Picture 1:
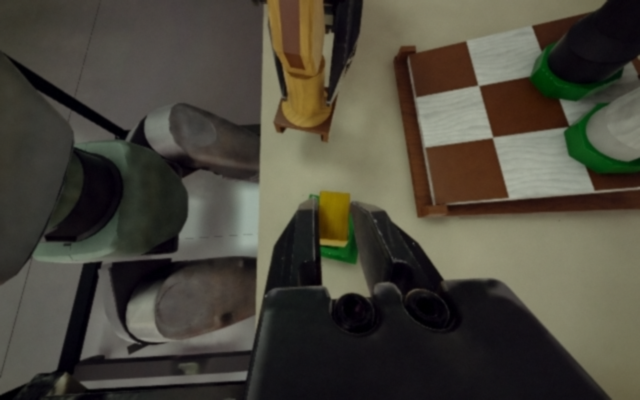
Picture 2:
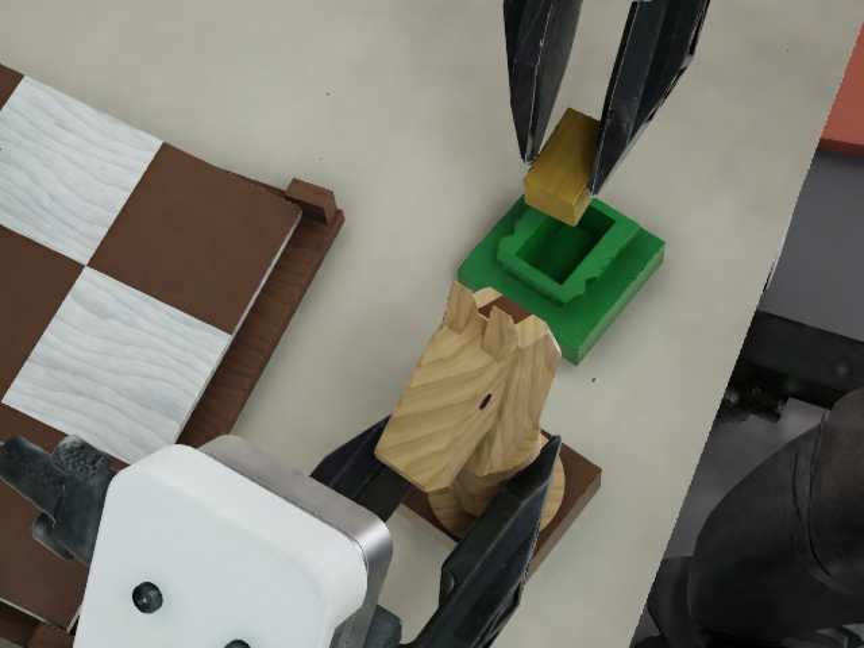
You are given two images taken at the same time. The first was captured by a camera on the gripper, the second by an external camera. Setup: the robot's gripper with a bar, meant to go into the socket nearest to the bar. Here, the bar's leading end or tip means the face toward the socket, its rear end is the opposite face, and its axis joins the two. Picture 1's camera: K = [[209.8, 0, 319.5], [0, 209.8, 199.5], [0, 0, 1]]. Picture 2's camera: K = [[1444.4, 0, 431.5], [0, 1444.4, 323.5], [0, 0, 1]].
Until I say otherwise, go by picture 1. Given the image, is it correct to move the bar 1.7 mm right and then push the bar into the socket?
Not yet. Swing the bar's rear end 7.5° toward the bottom of the picture, pivoting on its leading end. Twist it 7.1° clockwise, as seen from its rear end. Then make that move, and guide it straight in.
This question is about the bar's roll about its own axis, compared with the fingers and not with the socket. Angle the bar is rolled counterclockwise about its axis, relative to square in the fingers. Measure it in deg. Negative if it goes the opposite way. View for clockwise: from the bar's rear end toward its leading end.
-8.0
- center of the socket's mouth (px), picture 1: [331, 228]
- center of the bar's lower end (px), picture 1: [332, 222]
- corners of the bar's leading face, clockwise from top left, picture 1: [320, 199], [347, 202], [345, 247], [315, 244]
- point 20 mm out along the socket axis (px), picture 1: [333, 225]
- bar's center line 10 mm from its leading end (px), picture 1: [333, 217]
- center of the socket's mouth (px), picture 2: [565, 237]
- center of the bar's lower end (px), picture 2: [572, 178]
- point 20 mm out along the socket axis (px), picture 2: [566, 201]
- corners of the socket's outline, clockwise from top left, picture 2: [569, 191], [617, 221], [561, 286], [513, 254]
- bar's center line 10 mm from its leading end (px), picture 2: [571, 162]
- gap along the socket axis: 32.4 mm
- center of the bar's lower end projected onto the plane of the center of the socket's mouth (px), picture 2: [570, 239]
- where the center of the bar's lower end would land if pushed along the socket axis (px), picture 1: [329, 229]
